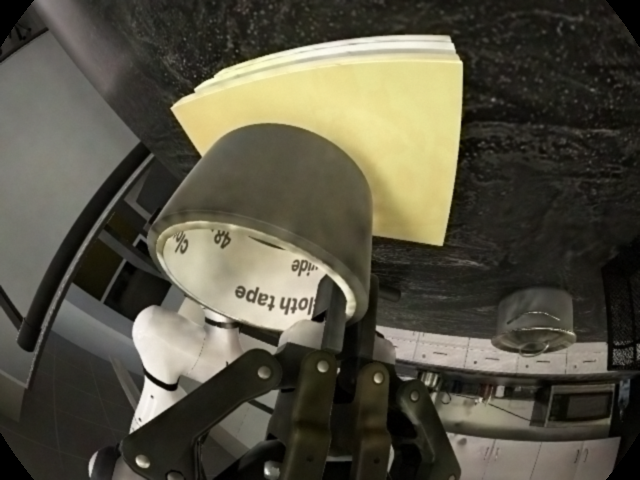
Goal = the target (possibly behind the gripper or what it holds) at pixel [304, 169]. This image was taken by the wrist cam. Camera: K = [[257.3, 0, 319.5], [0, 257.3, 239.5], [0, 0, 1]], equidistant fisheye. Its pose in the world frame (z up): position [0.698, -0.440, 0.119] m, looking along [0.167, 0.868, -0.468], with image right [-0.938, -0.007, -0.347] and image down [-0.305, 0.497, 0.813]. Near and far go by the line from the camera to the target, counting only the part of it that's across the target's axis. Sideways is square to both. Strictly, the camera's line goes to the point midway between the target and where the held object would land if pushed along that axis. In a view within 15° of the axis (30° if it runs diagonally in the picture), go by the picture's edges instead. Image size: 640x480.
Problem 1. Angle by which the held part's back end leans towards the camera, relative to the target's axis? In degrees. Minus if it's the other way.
12
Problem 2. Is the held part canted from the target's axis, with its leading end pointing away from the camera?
Yes
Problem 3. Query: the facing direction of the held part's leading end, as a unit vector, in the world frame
[0.19, 0.15, -0.97]
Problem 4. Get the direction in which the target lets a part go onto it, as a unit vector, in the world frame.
[0.00, 0.00, -1.00]
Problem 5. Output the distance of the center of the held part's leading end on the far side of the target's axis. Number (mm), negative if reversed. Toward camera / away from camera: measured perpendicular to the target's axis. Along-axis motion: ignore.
0.5
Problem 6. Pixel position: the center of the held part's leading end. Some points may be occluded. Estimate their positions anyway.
(281, 205)
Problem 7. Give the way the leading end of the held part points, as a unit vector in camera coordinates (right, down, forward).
[0.16, -0.77, 0.62]
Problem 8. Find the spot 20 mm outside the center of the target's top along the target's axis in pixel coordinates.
(289, 195)
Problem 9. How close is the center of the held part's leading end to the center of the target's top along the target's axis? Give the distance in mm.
26.8 mm
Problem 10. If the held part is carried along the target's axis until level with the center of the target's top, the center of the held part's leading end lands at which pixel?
(302, 168)
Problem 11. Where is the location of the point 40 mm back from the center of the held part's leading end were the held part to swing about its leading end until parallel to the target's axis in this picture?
(242, 276)
